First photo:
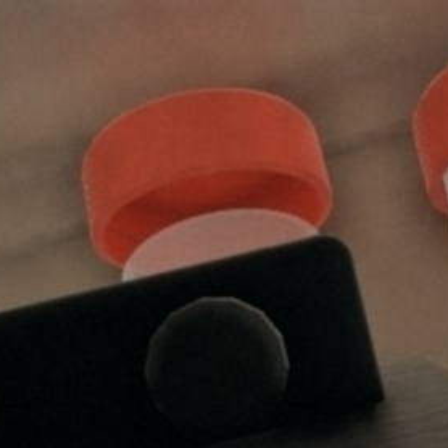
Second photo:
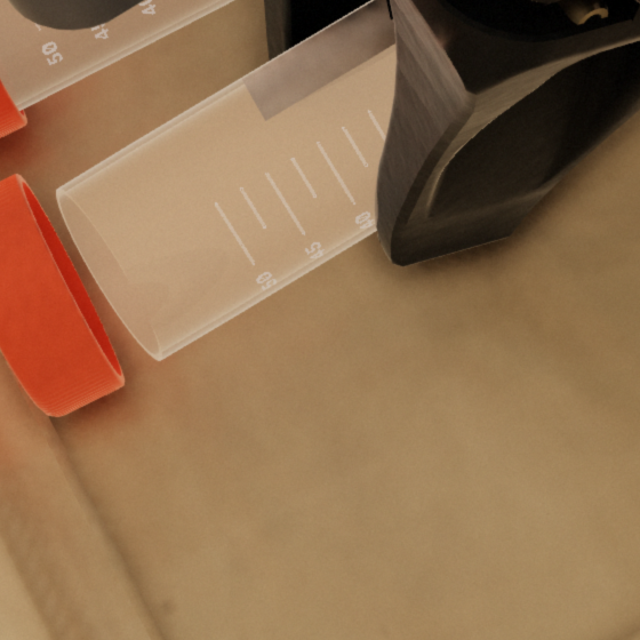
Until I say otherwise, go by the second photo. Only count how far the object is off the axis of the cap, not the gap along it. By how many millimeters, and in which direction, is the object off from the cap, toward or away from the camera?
3.3 mm away from the camera

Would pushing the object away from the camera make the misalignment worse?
Yes

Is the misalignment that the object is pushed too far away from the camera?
Yes

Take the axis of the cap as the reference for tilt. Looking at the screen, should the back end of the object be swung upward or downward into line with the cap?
downward

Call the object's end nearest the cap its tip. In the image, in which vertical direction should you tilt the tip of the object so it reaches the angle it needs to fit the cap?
Up

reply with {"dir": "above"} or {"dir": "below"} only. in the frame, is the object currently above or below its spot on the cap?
{"dir": "below"}

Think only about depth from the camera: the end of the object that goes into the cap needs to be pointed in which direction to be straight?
Toward the camera

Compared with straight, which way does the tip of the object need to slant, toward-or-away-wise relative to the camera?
Toward the camera

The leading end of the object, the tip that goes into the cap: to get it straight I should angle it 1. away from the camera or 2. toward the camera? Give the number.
2
